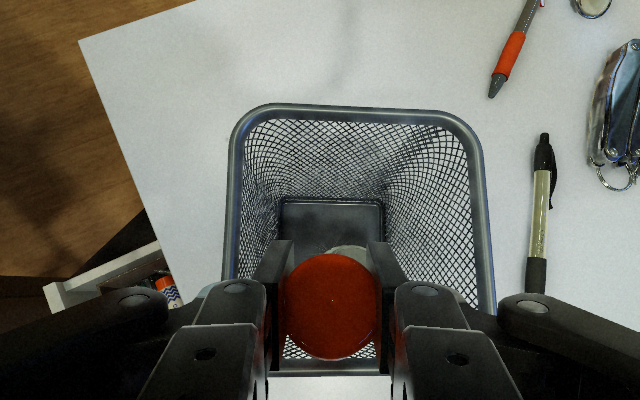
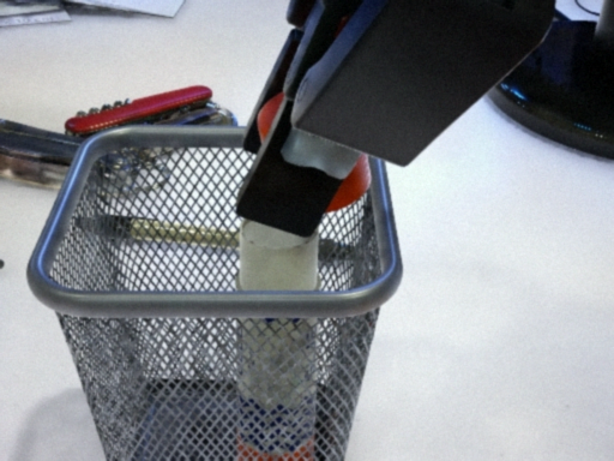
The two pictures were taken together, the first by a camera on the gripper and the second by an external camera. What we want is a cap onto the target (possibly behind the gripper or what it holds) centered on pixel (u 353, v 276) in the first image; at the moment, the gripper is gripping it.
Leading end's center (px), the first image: (330, 314)
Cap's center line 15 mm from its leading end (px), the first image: (330, 307)
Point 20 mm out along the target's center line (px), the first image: (363, 276)
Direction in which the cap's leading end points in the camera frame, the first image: [0.02, 0.39, 0.92]
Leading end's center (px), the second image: (322, 184)
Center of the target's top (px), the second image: (279, 227)
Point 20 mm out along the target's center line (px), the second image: (279, 167)
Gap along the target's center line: 20.9 mm
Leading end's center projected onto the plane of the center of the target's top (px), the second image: (319, 247)
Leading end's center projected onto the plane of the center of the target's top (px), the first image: (324, 309)
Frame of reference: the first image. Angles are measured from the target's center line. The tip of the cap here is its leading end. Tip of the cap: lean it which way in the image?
Left
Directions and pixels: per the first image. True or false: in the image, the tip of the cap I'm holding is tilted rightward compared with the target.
True
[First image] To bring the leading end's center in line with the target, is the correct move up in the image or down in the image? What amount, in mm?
11.7 mm up
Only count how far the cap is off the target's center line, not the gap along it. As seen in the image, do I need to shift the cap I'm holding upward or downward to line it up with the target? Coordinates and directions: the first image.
upward
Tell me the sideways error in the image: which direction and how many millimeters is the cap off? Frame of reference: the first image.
Left, 10.8 mm
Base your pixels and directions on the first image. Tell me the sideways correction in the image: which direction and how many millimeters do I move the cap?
Right, 10.8 mm
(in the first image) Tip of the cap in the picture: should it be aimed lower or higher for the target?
higher
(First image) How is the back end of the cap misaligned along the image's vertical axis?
Tilted up
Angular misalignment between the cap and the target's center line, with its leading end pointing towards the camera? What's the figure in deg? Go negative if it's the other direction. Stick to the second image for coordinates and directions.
-6
